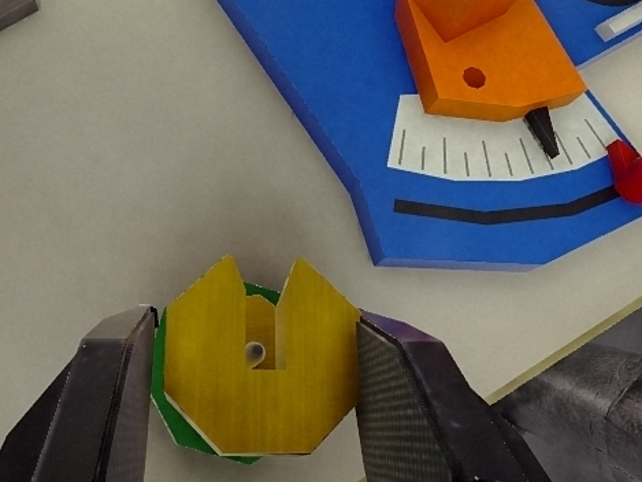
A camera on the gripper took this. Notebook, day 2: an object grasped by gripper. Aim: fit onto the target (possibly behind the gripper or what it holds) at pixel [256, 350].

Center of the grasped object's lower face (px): [257, 363]
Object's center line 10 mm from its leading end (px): [263, 353]
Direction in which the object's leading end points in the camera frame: [-0.06, 0.31, 0.95]
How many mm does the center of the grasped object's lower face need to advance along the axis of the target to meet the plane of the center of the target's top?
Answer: Can't tell exactly from nearly end-on: roughly 16 to 30 mm. A look from the side would help.
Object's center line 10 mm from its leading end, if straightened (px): [267, 356]
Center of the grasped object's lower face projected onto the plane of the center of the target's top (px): [242, 374]
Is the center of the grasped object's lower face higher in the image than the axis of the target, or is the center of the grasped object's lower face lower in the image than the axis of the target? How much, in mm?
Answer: 5.8 mm lower
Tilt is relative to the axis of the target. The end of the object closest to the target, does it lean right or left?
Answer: It leans right.
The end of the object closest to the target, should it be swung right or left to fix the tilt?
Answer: It should be swung left.
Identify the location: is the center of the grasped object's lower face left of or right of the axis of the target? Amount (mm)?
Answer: 3.6 mm left
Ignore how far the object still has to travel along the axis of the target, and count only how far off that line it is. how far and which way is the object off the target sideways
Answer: 3.6 mm left
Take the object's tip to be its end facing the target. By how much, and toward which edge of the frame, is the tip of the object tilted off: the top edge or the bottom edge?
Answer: 3.5° toward the bottom edge
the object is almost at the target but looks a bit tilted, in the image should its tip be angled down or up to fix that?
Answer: its tip should be angled up.
